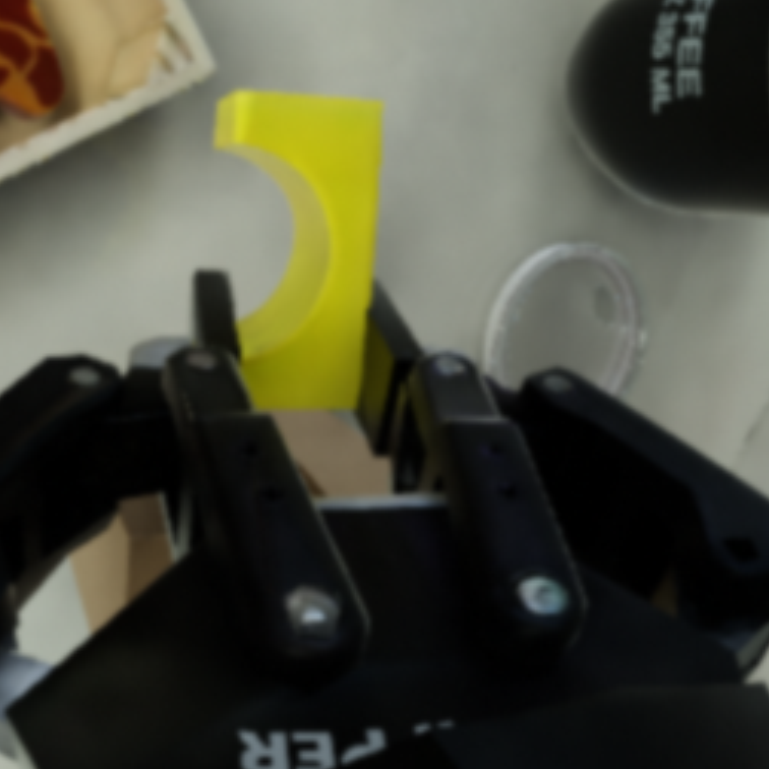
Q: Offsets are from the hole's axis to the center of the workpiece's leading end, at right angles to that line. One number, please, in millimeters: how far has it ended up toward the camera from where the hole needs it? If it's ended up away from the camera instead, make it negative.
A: +15.0 mm

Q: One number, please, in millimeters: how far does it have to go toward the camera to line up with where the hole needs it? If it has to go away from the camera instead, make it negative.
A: -15.0 mm

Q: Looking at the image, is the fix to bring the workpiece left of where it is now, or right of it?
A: The fix is to bring it left.

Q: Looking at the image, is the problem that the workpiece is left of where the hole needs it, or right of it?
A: It's right of it.

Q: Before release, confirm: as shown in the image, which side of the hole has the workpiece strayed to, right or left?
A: Right
